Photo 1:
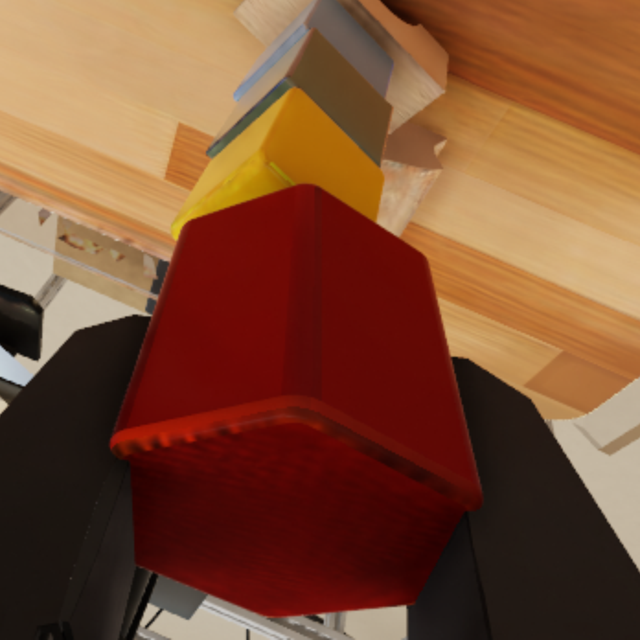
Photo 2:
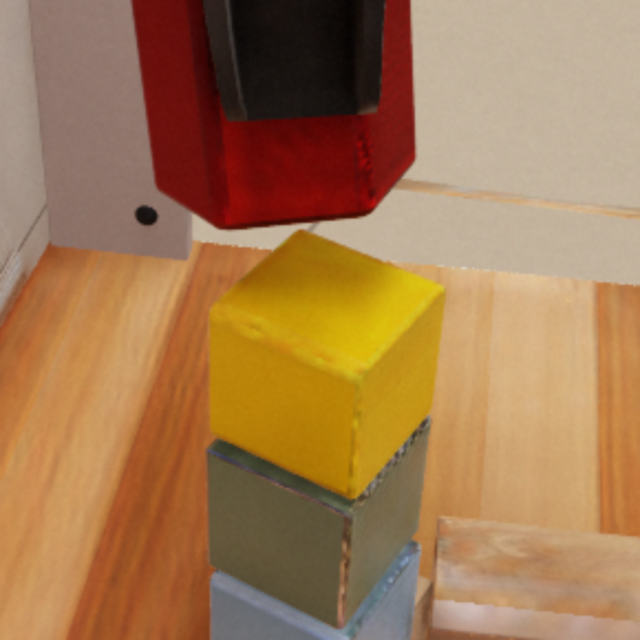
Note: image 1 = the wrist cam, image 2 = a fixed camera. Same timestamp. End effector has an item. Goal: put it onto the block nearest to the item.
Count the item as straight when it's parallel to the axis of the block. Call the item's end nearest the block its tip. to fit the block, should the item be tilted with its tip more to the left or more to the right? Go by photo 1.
right
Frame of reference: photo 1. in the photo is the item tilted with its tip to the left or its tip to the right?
left
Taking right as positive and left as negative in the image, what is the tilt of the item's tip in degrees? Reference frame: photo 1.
-9°
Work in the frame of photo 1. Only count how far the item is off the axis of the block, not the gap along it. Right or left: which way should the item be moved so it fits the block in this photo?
left
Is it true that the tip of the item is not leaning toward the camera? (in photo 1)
Yes
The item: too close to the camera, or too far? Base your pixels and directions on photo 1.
Too close
